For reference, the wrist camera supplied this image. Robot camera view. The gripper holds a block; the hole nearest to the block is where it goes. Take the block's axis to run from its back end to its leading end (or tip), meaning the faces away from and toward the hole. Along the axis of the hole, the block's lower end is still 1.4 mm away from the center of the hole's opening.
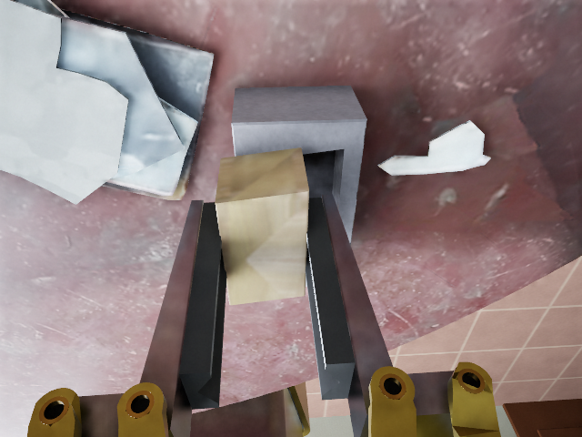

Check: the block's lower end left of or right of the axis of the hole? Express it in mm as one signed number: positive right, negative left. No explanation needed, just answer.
-16

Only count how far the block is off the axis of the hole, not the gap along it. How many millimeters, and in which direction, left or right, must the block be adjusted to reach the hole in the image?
16 mm, right

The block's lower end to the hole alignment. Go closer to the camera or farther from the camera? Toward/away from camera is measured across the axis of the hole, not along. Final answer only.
Farther

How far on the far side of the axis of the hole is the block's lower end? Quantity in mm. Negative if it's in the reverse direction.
-4

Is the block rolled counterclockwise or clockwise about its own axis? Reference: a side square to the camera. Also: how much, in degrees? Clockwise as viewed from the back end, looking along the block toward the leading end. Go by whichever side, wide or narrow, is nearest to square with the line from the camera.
Counterclockwise, 1.0°
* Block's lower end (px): (263, 206)
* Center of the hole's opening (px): (301, 208)
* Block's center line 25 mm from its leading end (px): (264, 248)
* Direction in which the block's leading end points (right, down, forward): [-0.07, -0.63, 0.78]
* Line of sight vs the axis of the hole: 37.8°
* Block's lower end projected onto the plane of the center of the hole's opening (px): (263, 204)
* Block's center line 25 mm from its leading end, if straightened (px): (264, 248)
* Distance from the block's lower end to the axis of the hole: 16 mm
